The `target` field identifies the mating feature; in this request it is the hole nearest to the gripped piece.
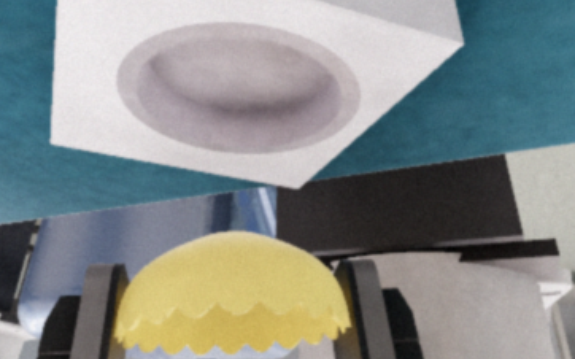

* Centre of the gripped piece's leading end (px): (231, 242)
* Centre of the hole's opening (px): (239, 100)
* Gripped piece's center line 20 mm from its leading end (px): (234, 339)
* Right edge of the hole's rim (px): (340, 108)
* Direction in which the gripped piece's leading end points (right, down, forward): [-0.06, -0.83, 0.56]
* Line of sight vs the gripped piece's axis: 72 degrees
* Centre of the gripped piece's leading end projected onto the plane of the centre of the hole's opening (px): (240, 125)
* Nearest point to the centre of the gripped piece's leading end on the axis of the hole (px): (229, 225)
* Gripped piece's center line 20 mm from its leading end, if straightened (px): (224, 339)
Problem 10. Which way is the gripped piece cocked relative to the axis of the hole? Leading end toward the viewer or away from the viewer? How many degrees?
Away, 1 degree
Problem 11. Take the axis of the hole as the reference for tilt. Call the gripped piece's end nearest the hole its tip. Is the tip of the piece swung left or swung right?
It's swung left.
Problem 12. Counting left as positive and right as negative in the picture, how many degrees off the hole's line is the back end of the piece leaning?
-6°
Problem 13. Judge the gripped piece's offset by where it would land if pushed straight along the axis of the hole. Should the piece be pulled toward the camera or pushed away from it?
pulled
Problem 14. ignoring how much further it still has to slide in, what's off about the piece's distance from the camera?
it's too far
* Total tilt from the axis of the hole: 6 degrees
